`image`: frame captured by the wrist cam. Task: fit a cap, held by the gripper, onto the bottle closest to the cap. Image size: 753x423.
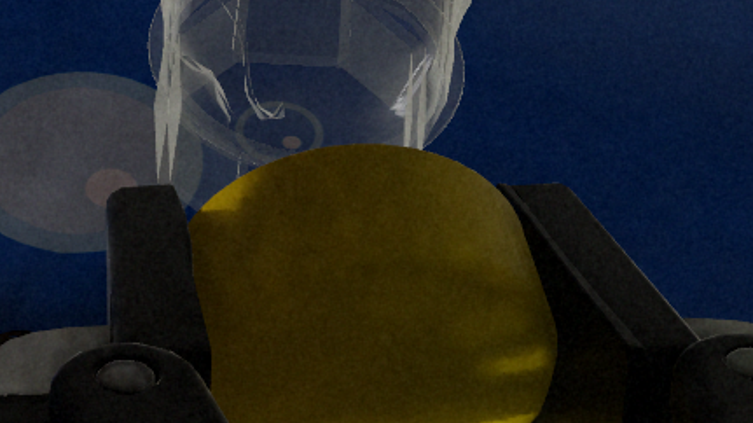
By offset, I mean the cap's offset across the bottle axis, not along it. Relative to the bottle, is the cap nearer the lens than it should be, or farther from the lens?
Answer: Nearer

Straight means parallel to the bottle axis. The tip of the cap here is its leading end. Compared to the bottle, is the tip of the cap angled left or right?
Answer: Left.

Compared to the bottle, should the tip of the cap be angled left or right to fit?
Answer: Right.

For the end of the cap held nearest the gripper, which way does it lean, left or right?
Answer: right

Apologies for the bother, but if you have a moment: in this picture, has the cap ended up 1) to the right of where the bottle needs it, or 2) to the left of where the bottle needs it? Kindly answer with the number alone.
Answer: 1

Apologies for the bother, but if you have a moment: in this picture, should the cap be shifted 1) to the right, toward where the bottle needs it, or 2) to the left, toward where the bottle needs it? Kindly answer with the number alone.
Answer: 2

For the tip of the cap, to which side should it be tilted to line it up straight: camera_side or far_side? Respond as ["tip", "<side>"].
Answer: ["tip", "camera_side"]

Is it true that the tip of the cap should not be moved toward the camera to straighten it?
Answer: No

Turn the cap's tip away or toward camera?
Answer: toward
